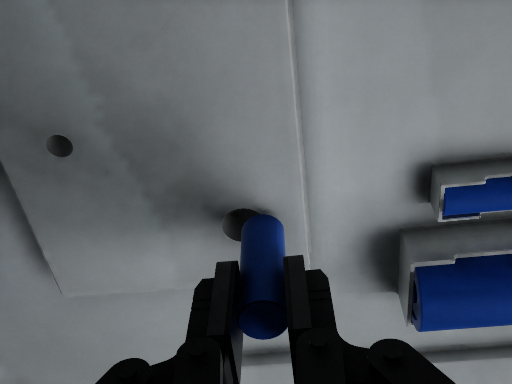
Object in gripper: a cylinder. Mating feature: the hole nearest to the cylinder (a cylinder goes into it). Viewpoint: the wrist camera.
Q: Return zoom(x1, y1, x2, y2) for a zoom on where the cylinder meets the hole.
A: zoom(130, 180, 330, 380)
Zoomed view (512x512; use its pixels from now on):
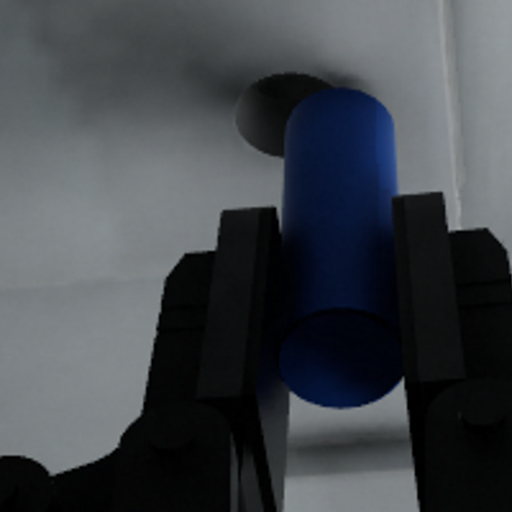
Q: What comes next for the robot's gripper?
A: Swing the cylinder's rear end 8° away from the viewer, pivoting on its leading end. Shift the cylinder 7.3 mm to the left. Then push it straight in.
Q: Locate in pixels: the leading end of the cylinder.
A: [340, 132]
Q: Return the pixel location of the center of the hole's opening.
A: [291, 117]
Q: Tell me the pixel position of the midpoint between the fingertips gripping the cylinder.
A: [340, 290]
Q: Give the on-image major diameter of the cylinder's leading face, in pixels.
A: 109 px
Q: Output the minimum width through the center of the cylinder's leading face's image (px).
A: 90 px
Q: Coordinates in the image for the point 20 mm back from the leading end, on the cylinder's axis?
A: [340, 214]
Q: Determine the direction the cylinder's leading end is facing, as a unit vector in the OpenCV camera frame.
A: [0.01, -0.51, 0.86]
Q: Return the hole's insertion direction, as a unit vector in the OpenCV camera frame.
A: [0.00, -0.62, 0.79]
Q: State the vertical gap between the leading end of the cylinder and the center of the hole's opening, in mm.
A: 3.4 mm
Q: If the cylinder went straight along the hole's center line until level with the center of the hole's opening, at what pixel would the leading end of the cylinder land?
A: [340, 116]
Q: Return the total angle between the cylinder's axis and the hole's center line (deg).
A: 8°
